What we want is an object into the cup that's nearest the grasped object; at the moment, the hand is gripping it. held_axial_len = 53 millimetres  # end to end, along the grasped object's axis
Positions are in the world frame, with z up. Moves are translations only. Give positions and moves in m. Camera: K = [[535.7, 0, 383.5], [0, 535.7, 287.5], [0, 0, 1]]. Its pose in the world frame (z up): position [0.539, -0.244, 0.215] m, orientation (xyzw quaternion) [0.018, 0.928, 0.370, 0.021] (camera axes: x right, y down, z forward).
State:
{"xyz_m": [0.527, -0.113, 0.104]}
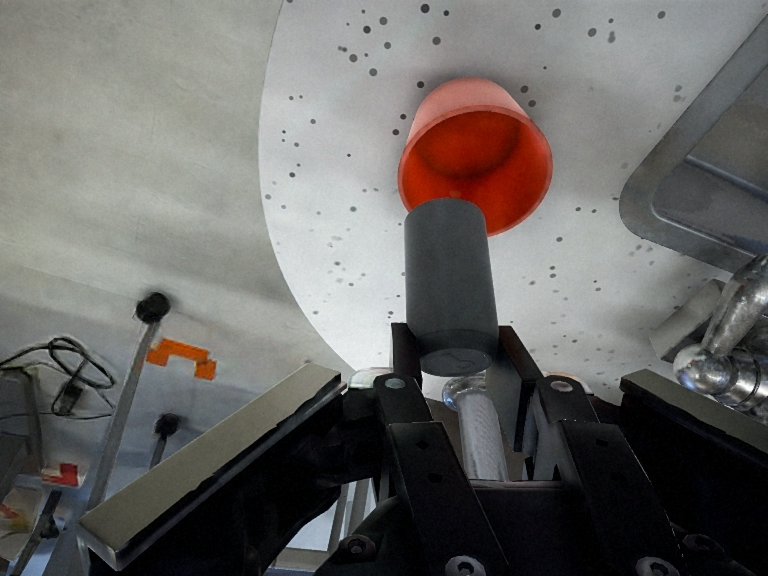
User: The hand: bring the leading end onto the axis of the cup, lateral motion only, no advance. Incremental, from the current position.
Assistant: [-0.012, -0.002, 0.000]
